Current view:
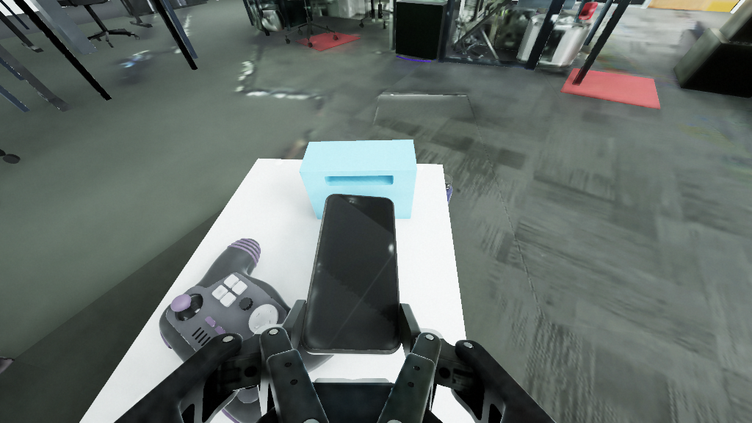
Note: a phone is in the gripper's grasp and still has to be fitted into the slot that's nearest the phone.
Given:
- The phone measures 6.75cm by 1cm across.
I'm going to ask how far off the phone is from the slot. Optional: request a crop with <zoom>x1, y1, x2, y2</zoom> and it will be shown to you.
<zoom>210, 133, 500, 423</zoom>
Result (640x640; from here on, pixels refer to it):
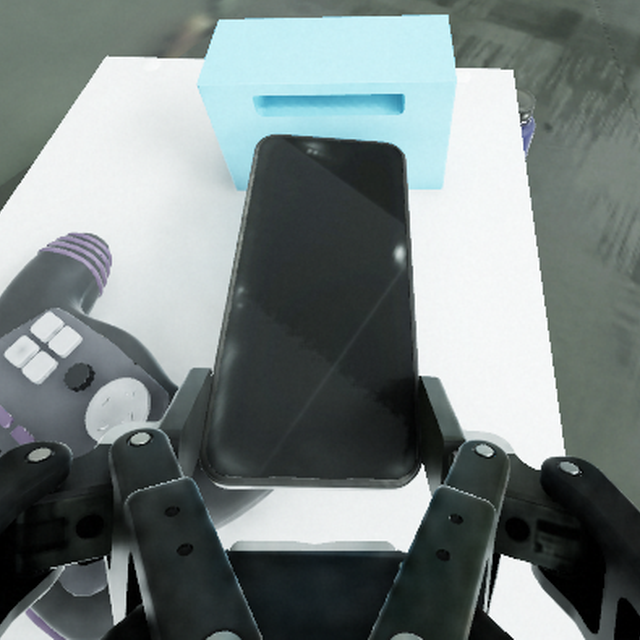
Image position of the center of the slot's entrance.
(329, 105)
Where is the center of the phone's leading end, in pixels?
(332, 143)
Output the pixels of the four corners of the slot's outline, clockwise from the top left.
(251, 95), (405, 93), (404, 114), (257, 116)
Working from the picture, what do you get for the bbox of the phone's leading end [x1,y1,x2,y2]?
[268, 131, 395, 154]
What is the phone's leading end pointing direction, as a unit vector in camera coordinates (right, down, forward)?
[0.00, -0.78, 0.62]
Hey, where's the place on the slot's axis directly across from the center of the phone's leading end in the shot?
(326, 131)
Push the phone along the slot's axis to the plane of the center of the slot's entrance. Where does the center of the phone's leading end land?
(334, 117)
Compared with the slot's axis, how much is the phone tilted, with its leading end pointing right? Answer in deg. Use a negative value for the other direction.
-1
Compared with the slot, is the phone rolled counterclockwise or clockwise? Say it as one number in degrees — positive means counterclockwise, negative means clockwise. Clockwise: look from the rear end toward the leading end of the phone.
-8
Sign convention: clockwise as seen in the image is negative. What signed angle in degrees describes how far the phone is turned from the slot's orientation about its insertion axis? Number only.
-8
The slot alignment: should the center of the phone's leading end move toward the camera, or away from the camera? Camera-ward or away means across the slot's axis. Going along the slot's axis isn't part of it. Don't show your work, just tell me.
Toward
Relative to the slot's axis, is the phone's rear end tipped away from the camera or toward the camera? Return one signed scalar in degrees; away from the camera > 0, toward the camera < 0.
1
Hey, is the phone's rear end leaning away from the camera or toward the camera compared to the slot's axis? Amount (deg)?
1 degree away
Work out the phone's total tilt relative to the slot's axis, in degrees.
2
